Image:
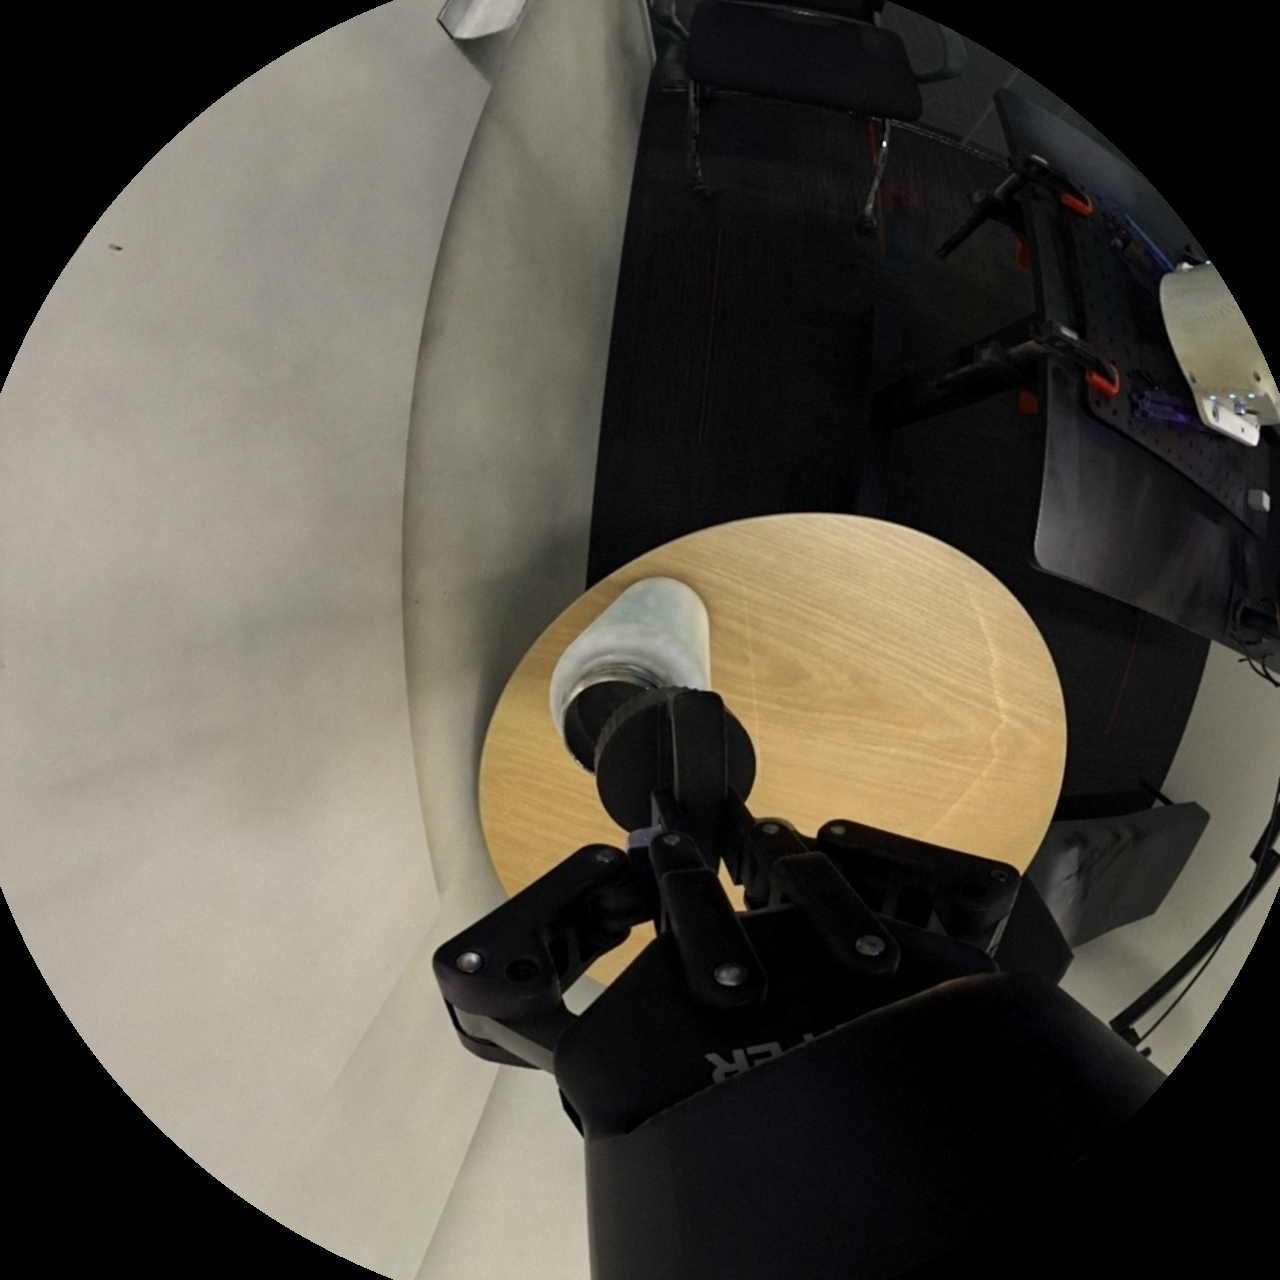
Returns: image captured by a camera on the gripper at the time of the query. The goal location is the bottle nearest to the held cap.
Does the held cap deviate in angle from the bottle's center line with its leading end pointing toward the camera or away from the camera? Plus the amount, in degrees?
Away, 8.1°

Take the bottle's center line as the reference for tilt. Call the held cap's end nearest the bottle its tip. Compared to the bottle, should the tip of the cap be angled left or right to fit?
Right.

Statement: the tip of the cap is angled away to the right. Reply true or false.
false
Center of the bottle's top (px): (616, 733)
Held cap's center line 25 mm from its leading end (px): (680, 781)
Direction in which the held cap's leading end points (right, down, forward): [-0.10, -0.17, 0.98]
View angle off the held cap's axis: 25.9°
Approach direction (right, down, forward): [0.13, -0.25, 0.96]
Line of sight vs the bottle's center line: 28.2°
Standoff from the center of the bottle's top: 11 mm
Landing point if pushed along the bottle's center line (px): (672, 746)
